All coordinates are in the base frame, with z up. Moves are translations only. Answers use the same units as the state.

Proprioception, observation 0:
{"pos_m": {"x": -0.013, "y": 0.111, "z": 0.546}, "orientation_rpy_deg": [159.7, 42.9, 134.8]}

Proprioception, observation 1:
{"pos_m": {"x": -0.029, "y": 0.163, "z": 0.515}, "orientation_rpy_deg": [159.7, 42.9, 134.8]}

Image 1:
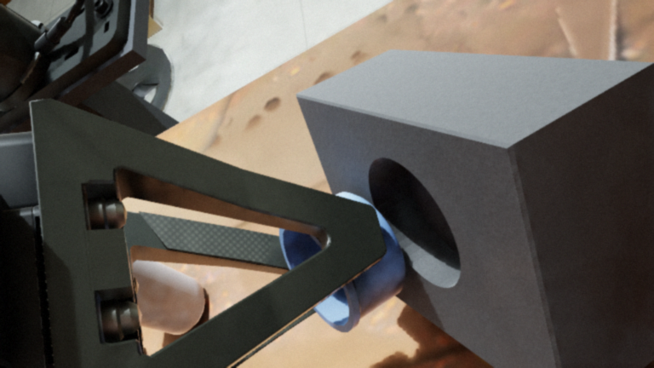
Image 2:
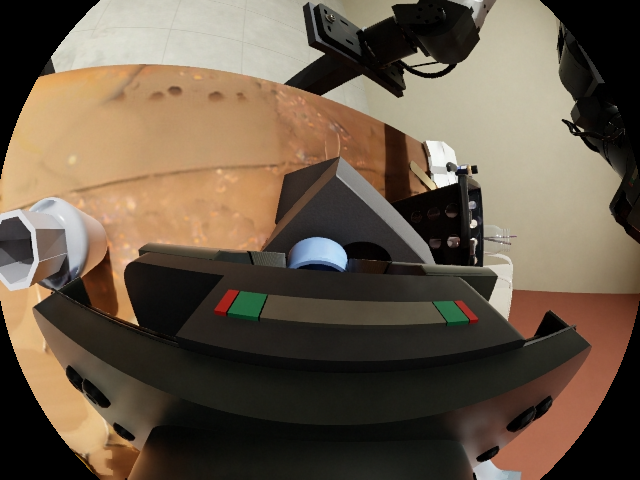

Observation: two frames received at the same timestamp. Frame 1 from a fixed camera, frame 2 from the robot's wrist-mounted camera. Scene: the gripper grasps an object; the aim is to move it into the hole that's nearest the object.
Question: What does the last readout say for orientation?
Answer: [159.7, 42.9, 134.8]
